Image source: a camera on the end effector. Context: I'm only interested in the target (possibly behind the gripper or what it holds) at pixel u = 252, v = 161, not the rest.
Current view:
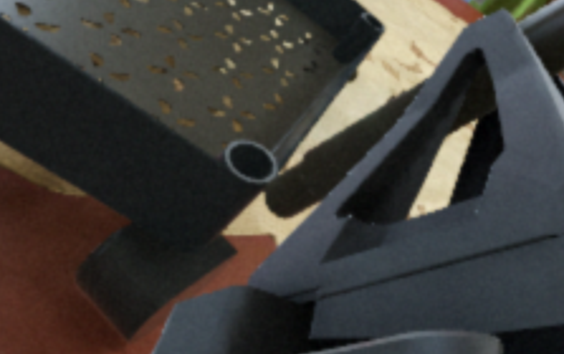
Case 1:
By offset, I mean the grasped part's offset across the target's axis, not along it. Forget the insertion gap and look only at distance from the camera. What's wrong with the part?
Too close to the camera.
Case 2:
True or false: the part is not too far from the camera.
True
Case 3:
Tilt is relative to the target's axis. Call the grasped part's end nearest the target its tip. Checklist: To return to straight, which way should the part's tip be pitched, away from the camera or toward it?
The tip should be pitched 7° toward the camera.
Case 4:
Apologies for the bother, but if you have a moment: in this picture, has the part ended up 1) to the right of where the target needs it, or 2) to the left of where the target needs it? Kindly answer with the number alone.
1
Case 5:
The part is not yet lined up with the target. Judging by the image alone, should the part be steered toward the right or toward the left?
Toward the left
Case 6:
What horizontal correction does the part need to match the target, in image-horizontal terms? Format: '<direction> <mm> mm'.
left 14.6 mm
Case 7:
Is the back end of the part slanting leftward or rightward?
It slants rightward.
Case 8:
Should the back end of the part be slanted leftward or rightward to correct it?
It should be slanted leftward.
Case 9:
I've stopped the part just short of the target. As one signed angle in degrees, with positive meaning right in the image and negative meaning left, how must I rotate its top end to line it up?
-13°
